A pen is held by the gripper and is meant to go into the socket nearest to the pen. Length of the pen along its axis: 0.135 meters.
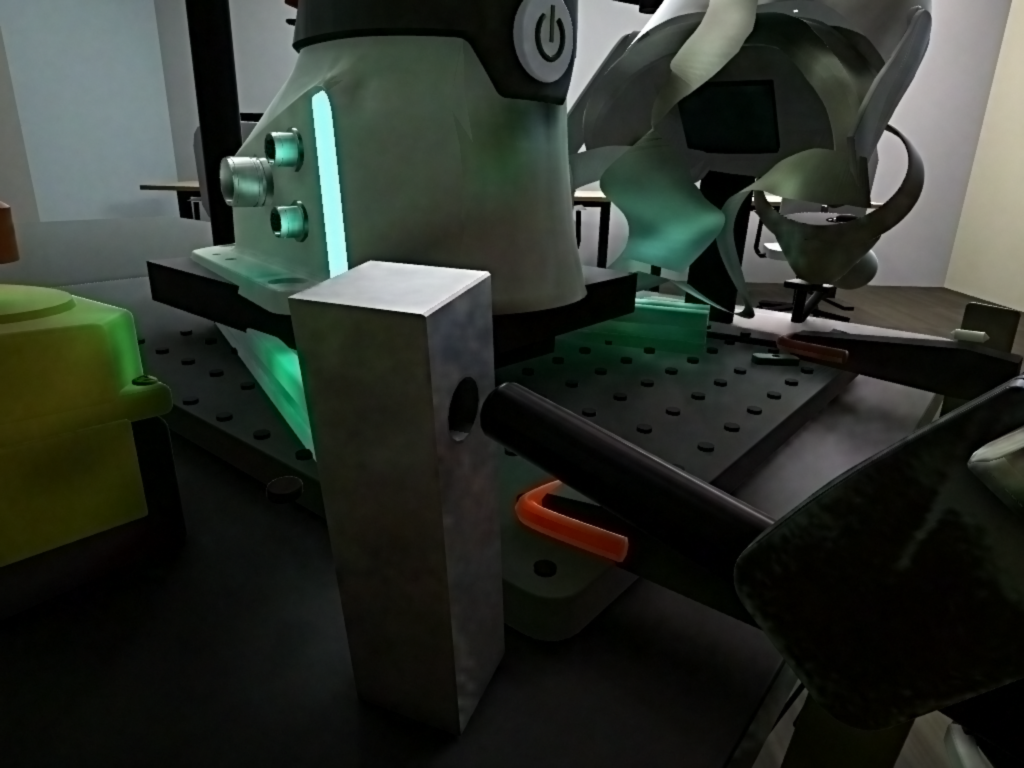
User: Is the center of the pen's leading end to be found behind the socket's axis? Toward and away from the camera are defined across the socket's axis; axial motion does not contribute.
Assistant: Yes

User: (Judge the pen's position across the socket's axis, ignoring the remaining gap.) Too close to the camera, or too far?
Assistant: Too far.

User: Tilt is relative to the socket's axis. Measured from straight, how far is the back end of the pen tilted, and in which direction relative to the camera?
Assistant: 15°, toward the camera

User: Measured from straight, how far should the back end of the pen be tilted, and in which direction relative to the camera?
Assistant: 15°, away from the camera

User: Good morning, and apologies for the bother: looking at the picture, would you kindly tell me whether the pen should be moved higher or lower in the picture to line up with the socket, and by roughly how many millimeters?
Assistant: Lower, by 1.3 mm

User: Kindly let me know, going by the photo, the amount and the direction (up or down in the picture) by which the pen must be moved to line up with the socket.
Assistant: Down, 1.3 mm

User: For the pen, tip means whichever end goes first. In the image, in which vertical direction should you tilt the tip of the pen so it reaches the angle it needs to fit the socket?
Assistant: Down

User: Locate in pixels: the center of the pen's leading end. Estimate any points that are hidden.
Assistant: (496, 406)

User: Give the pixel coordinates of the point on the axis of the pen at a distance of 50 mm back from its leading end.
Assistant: (764, 557)

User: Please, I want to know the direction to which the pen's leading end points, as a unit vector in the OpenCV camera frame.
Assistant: [-0.73, -0.38, 0.57]

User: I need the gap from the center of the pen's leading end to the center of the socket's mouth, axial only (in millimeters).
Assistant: 5.1 mm

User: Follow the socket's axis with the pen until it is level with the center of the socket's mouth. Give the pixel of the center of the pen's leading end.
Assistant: (470, 402)
